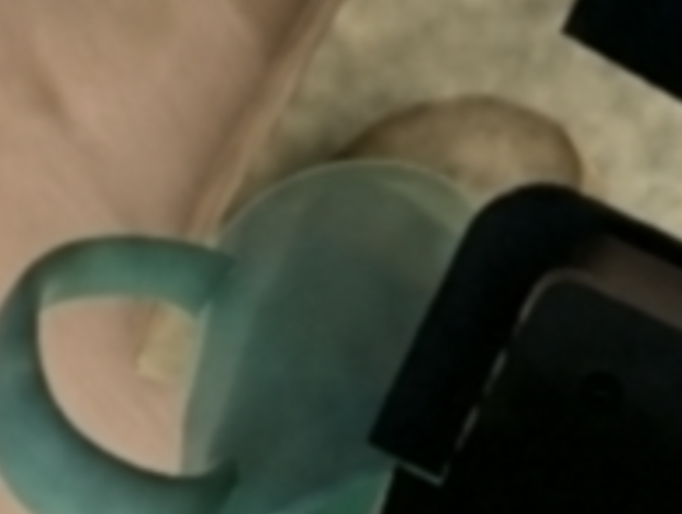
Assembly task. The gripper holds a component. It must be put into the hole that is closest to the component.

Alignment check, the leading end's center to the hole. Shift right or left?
Right

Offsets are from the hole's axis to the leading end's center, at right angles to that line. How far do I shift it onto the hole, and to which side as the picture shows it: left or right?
24.6 mm to the right
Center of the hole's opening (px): (453, 245)
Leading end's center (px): (355, 301)
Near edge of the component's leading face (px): (302, 170)
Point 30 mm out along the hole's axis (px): (487, 316)
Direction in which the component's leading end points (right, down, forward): [-0.16, -0.36, 0.92]
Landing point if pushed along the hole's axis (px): (349, 279)
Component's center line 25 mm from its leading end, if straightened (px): (374, 368)
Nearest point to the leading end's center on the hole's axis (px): (464, 267)
